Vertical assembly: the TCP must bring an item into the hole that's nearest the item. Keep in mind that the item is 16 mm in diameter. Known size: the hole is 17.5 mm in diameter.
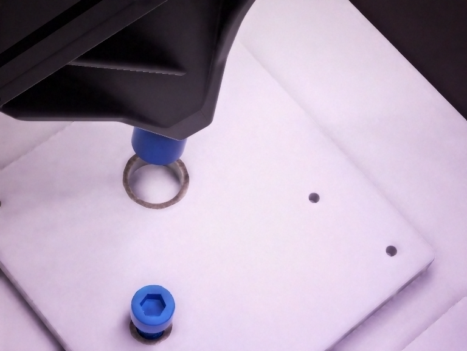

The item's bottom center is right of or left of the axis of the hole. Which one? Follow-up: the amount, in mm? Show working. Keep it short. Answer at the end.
Bottom at (158,143), hole at (155,178)
Gap along the axis ≈ 33.2 mm
Pushed straight in, it lands at (153,189)
Its miss has a component of 0.9 px left
Scale that way ≈ 3.1 px/mm
Offset = 0.9 / 3.1 = 0.3 mm
Answer: Left, 0.3 mm
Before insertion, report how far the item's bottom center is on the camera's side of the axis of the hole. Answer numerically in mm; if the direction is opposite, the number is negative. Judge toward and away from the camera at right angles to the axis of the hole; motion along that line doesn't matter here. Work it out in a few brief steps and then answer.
Bottom at (158,143), hole at (155,178)
Gap along the axis ≈ 33.2 mm
Pushed straight in, it lands at (153,189)
Its miss has a component of 11.0 px toward the camera
Scale that way ≈ 2.81 px/mm
Offset = 11.0 / 2.81 = 3.9 mm
Answer: 3.9
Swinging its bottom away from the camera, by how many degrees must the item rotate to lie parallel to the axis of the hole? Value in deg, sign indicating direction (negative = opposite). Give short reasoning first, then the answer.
Bottom at (158,143)
10 mm back along its center line: (162,124)
If it were straight, that would be at (159,127)
The difference has a component of 3.8 px away from the camera
At about 3.07 px/mm, that's 3.8 / 3.07 = 1.2 mm
Its back end leans asin(1.2 / 10) = 7° that way, so its bottom points toward the camera
Answer: 7
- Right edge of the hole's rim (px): (183,181)
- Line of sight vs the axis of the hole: 25°
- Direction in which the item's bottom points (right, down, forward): [-0.19, 0.52, 0.83]
